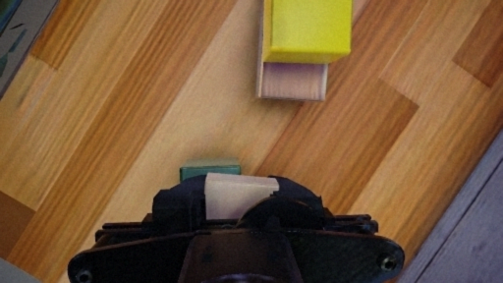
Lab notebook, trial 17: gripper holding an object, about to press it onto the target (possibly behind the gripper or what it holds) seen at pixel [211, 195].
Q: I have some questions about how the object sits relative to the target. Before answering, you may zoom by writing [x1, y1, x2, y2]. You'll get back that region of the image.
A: [130, 103, 310, 283]
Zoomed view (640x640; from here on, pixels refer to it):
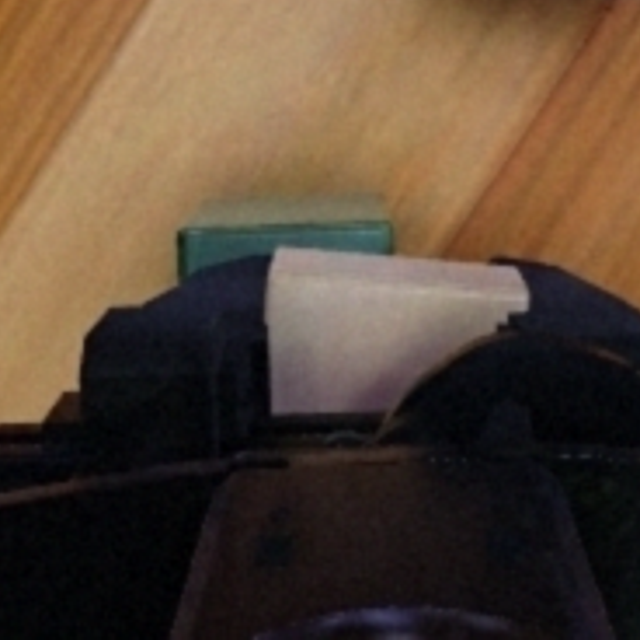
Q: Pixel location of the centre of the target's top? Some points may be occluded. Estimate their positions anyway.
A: (288, 330)
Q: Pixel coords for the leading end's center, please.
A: (385, 371)
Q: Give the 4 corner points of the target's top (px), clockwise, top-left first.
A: (174, 229), (393, 220), (400, 428), (184, 438)
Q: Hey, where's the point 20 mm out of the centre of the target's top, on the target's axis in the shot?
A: (279, 370)
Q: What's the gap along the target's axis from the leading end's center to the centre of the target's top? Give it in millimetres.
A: Unclear when looking along the axis: about 11 to 30 mm. A side view would help.
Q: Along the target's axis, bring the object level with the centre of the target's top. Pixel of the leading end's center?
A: (382, 332)
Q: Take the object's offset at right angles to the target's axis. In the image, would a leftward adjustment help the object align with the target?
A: Yes
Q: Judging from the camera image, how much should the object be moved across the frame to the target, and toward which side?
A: 13 mm toward the left
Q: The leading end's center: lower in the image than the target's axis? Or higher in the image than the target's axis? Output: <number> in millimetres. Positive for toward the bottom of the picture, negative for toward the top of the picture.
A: 1
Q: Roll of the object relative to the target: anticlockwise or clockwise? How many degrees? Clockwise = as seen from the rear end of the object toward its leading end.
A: 7.5° clockwise
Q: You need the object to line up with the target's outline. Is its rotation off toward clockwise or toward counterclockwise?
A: It's off toward clockwise.
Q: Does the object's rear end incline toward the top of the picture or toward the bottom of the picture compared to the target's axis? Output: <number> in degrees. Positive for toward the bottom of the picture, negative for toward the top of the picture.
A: -0.5
